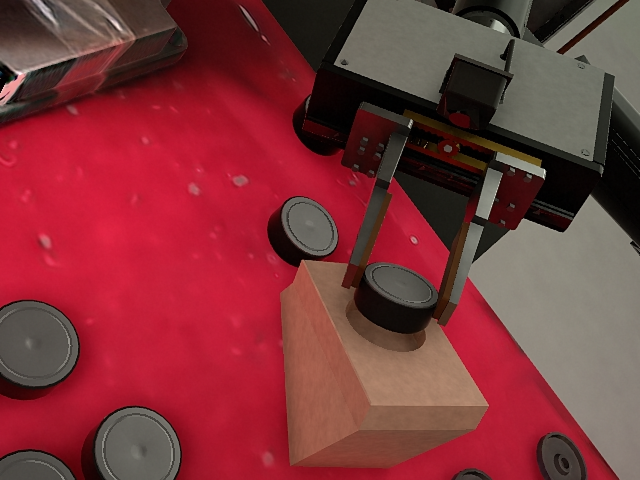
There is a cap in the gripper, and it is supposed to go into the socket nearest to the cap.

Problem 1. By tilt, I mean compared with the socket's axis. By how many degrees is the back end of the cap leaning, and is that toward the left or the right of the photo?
2°, toward the left.
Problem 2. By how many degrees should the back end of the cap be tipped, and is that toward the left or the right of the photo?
2°, toward the right.
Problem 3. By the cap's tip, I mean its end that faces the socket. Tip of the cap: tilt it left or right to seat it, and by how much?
Left by 2°
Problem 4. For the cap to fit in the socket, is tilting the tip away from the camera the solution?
Yes
